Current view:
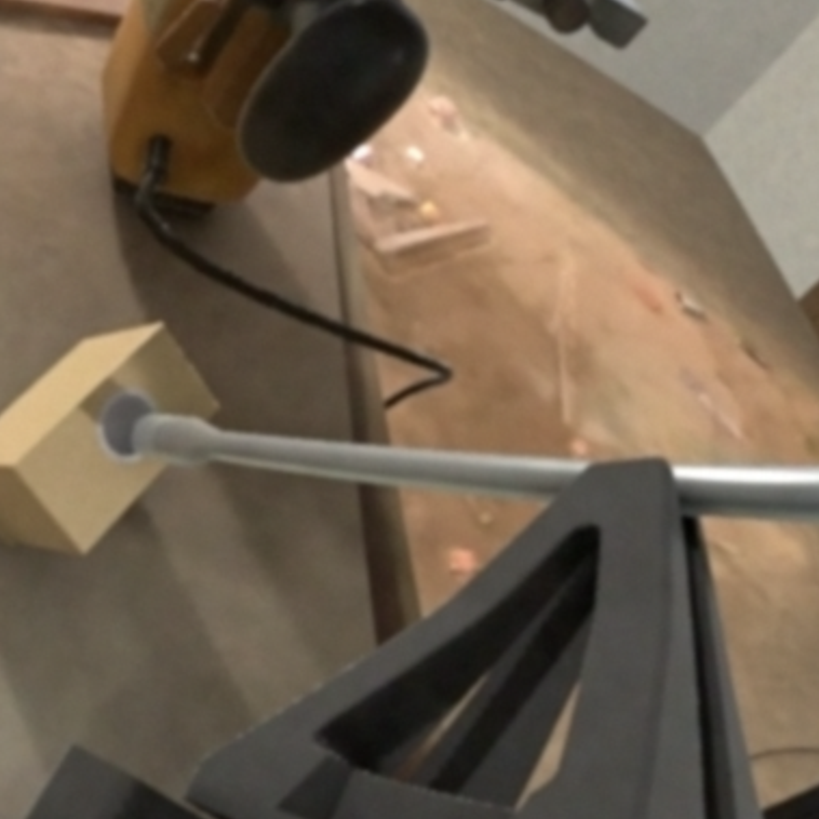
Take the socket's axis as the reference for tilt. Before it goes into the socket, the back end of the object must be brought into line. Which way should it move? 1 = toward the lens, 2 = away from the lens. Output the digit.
2
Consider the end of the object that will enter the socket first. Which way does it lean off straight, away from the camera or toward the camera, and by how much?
Away from the camera, 9°
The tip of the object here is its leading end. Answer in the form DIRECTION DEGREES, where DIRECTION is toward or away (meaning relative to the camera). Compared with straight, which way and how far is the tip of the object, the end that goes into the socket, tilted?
away 9
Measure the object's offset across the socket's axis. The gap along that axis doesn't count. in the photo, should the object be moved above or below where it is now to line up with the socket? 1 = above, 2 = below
1
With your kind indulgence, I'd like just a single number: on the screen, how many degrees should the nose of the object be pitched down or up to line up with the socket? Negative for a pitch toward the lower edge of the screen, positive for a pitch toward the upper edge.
-3°
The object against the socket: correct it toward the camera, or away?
toward the camera
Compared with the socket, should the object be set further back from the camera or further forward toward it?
Further forward
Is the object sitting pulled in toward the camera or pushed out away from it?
Pushed out away from the camera, 6.5 mm.
